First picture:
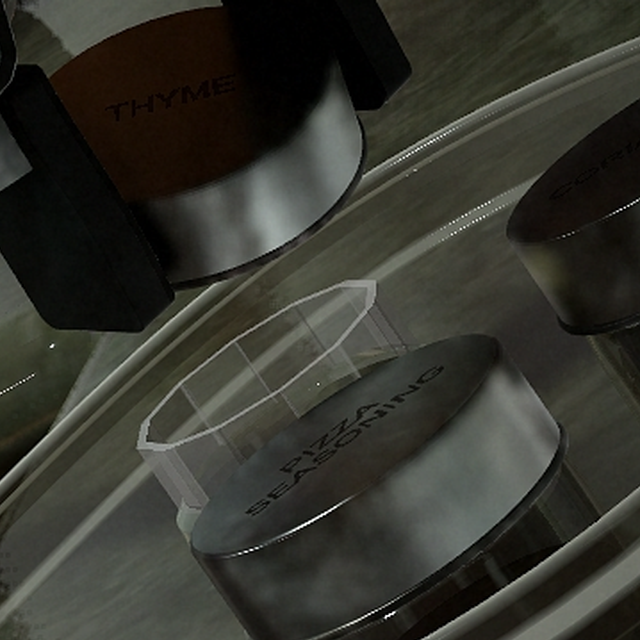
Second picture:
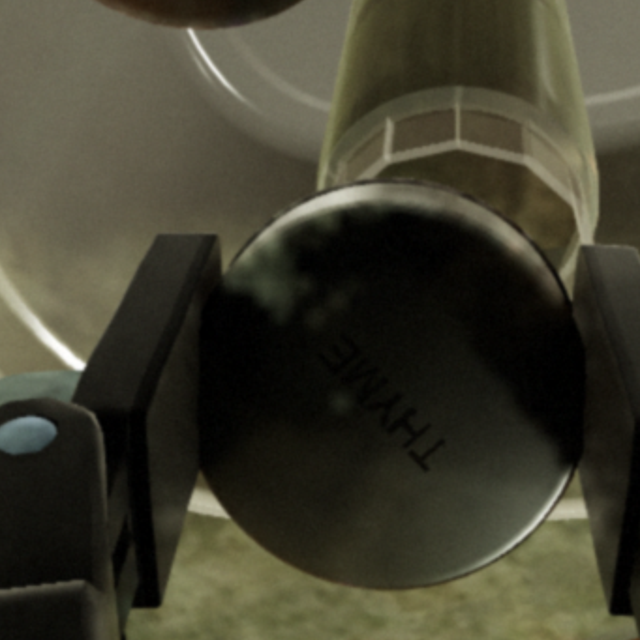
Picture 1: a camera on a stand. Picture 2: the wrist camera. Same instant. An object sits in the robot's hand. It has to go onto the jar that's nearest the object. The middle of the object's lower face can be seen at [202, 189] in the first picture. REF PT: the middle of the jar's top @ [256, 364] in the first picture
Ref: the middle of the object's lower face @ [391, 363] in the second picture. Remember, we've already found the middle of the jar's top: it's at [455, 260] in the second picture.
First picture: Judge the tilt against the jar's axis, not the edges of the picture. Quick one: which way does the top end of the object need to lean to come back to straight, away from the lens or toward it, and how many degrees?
Away from the lens, 22°
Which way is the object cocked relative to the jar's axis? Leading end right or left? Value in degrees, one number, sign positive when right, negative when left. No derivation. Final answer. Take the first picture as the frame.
-13
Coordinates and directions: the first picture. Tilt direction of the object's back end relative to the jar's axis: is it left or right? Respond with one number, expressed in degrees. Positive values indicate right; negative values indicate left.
13
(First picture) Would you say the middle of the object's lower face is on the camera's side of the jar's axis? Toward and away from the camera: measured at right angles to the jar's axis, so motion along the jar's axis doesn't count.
No
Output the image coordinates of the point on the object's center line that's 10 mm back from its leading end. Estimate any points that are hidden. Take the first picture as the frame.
[180, 127]
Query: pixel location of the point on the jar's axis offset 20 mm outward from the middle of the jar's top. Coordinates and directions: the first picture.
[170, 239]
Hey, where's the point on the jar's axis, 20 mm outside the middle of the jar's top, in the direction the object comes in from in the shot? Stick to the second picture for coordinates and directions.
[454, 358]
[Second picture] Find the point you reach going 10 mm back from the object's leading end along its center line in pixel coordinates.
[387, 389]
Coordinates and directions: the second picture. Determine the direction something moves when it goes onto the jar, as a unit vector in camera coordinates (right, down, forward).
[0.05, -0.55, 0.84]
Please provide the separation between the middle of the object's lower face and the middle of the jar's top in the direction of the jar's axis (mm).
23
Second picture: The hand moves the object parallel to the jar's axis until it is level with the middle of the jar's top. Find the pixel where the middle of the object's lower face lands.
[399, 252]
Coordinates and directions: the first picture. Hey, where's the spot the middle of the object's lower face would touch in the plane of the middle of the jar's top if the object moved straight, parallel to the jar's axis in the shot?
[297, 328]
